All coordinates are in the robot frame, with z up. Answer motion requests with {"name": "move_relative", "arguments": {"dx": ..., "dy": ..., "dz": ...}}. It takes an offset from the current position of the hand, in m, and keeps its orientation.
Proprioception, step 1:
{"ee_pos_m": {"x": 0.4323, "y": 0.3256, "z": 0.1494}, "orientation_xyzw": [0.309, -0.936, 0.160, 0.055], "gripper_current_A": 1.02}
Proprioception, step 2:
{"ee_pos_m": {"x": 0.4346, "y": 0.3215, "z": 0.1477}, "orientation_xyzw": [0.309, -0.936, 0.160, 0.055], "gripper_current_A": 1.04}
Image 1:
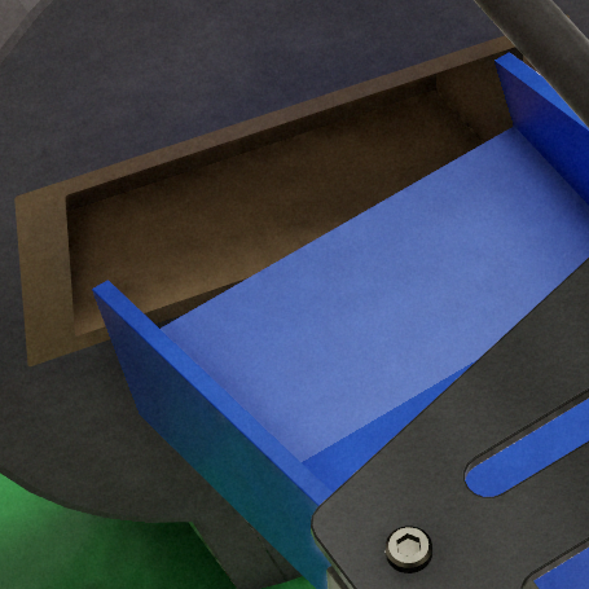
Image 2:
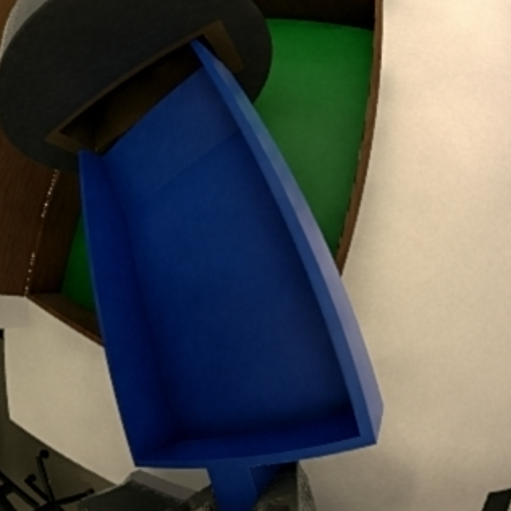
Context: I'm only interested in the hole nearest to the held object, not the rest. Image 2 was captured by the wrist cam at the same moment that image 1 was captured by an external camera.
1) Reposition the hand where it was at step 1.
{"name": "move_relative", "arguments": {"dx": -0.0023, "dy": 0.0041, "dz": 0.0017}}
